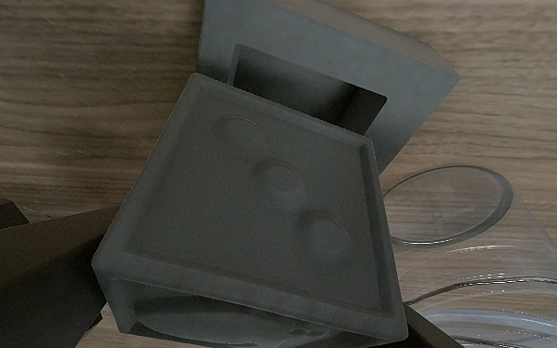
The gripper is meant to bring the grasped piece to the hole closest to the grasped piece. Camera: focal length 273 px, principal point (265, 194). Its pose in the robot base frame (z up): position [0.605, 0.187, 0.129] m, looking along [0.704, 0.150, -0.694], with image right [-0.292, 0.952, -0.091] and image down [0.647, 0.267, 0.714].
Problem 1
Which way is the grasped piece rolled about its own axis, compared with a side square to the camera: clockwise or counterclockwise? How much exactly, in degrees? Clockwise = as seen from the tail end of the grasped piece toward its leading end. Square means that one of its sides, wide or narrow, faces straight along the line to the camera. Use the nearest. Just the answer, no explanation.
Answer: Clockwise, 12°

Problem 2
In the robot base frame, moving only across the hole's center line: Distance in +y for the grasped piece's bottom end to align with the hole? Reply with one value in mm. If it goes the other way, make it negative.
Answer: 9.0

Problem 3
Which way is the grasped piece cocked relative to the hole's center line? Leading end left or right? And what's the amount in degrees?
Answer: Right, 1°

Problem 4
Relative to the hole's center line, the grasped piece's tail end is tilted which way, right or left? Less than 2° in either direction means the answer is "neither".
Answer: neither

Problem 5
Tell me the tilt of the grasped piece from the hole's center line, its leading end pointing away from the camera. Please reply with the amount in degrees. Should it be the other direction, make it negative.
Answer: -6

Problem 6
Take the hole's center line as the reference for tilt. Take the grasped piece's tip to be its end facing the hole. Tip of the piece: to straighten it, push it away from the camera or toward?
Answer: Away

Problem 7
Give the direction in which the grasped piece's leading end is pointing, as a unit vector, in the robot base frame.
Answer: [-0.11, -0.01, -0.99]

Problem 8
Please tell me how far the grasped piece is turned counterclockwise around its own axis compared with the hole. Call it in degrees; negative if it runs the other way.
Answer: -3

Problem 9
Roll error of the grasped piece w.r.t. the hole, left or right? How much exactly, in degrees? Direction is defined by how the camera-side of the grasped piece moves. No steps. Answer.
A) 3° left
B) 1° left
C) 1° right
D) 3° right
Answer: D

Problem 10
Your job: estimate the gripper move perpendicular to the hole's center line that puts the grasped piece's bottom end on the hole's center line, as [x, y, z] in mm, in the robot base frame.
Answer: [-1.9, 9.0, 0.0]

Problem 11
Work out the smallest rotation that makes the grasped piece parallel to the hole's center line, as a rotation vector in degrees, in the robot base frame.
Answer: [1, -6, 0]
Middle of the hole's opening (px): (286, 137)
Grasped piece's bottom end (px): (259, 167)
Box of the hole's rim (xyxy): [209, 41, 389, 198]
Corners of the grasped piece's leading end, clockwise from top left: (193, 68), (373, 137), (296, 224), (175, 188)
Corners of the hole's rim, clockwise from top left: (235, 41), (389, 97), (320, 198), (209, 167)
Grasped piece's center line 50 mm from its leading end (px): (233, 315)
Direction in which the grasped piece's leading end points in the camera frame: [0.11, -0.78, 0.61]
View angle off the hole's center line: 34°
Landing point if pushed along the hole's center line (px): (264, 134)
